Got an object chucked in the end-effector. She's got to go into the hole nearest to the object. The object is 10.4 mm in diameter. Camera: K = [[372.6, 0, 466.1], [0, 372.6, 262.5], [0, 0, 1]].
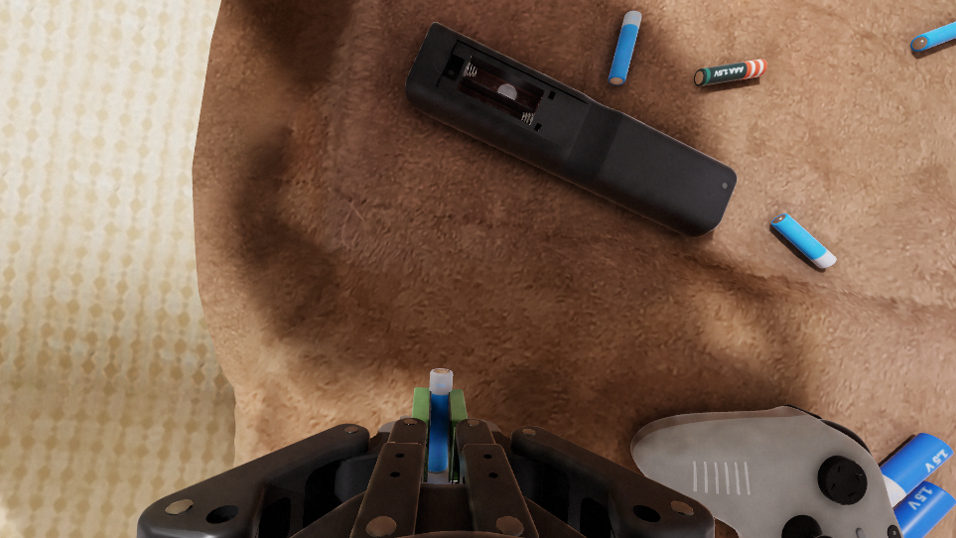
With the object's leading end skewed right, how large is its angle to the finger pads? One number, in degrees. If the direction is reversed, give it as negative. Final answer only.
0
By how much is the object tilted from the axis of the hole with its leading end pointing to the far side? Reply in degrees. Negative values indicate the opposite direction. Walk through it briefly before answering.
If it were straight, the object would be seen about 62° from end-on
It's seen about 62° from end-on
Its tail end leans 62 - 62 = 0°
Final answer: 0
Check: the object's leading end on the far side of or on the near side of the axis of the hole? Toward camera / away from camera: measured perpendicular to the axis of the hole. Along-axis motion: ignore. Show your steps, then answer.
Leading end at x=435, y=468, hole at x=436, y=467
Gap along the axis ≈ 1.0 mm
Pushed straight in, it lands at x=435, y=470
Its miss has a component of 3.7 px to the near side
Scale that way ≈ 1.19 px/mm
Offset = 3.7 / 1.19 = 3.1 mm
Final answer: Near side
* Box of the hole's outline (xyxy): [423, 461, 447, 474]
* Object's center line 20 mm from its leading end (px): x=438, y=424
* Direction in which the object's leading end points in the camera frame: [-0.06, 1.00, -0.02]
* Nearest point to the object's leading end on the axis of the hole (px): x=436, y=465
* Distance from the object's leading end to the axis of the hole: 3.1 mm
